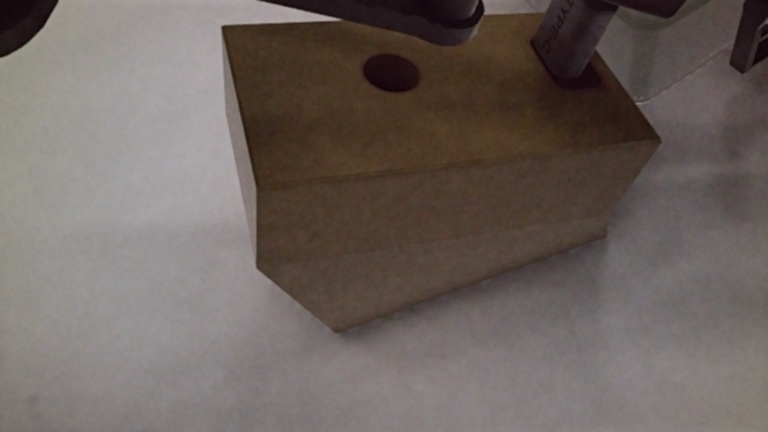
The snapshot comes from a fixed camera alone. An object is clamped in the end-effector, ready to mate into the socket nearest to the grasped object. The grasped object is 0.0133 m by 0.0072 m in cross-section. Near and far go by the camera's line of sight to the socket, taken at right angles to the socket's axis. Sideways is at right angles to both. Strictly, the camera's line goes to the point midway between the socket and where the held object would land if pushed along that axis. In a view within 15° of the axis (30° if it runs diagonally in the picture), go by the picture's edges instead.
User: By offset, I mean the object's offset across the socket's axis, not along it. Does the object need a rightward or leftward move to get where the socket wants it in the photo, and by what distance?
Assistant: Rightward, 2.2 mm
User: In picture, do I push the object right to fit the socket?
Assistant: Yes
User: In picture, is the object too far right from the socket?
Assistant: No
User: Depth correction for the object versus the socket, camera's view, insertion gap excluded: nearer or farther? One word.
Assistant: farther
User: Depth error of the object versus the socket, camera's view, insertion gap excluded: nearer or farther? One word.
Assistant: nearer
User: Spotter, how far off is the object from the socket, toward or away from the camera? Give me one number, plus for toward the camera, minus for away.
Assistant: +2.3 mm
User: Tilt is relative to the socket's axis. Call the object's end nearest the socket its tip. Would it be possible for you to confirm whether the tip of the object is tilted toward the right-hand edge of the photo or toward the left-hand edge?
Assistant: It is tilted toward the left-hand edge.
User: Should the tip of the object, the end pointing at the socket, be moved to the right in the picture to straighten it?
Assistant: Yes
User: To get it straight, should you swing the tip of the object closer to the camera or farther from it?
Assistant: farther
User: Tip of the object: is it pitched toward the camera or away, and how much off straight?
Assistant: Toward, 3°
